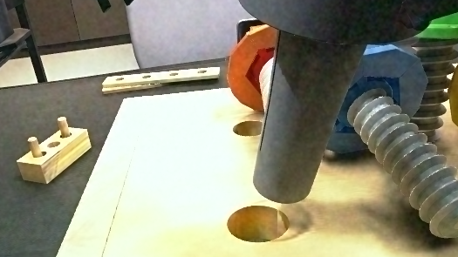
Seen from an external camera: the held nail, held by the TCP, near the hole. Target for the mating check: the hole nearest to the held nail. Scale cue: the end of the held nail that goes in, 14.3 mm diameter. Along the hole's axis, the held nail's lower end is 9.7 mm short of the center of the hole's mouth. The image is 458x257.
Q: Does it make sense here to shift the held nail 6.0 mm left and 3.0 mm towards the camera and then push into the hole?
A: Not yet. Swing the held nail's top 11° left and 11° away from the camera, pivoting on its lower end. Then make that move, and slide it straight in.
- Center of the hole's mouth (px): (257, 222)
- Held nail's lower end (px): (281, 183)
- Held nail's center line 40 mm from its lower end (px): (323, 28)
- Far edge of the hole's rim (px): (257, 205)
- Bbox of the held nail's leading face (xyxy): [252, 164, 310, 204]
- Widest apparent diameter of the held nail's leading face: 59 px
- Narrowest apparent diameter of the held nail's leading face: 39 px
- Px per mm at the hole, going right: 4.0
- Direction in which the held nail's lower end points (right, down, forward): [-0.01, 0.71, 0.71]
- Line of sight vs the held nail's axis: 47°
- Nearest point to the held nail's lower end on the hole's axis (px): (256, 190)
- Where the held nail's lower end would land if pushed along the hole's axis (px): (281, 215)
